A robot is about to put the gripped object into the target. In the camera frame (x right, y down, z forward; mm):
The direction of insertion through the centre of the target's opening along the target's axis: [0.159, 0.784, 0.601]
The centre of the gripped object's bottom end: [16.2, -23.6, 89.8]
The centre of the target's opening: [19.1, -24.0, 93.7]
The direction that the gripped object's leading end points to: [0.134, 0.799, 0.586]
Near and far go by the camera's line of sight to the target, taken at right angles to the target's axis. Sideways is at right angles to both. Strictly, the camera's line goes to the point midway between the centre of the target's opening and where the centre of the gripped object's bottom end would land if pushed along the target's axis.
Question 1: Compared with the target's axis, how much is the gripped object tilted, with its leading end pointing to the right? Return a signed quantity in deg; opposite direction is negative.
-1
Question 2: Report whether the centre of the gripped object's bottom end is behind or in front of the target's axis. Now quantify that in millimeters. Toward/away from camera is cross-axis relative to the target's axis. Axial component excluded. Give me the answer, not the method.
In front, 3.7 mm
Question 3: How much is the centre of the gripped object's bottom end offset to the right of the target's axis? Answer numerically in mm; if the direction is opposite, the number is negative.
-2.0
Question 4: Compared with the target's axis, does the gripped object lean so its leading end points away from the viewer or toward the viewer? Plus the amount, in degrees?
Toward, 1°
